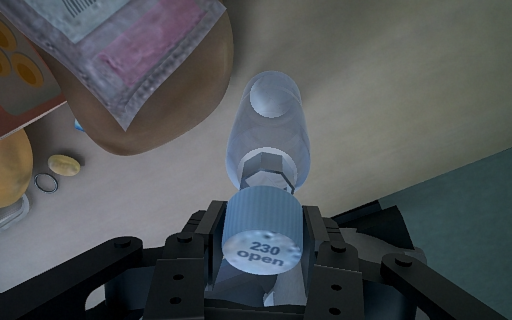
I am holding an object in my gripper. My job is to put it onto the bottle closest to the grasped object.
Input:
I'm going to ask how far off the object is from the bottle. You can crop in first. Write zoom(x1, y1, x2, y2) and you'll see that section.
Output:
zoom(170, 130, 330, 290)
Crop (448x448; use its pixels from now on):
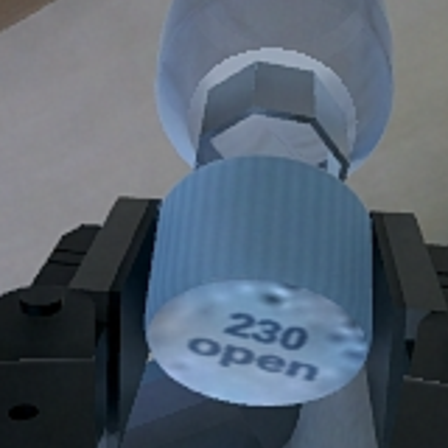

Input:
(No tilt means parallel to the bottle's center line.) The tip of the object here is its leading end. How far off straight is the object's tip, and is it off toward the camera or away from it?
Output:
15°, toward the camera

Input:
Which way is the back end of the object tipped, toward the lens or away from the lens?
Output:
Away from the lens

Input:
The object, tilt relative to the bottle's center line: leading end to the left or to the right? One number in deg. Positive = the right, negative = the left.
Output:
0

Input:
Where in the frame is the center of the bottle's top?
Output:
(268, 177)

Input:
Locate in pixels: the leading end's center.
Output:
(264, 226)

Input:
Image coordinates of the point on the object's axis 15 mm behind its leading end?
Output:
(259, 305)

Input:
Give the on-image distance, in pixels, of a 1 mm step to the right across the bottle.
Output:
5.7

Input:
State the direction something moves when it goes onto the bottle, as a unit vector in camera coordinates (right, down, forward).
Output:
[0.06, -0.44, 0.89]

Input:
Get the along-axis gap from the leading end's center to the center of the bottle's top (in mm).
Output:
18.1 mm

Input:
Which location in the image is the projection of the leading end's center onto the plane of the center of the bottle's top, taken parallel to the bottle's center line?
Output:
(268, 167)
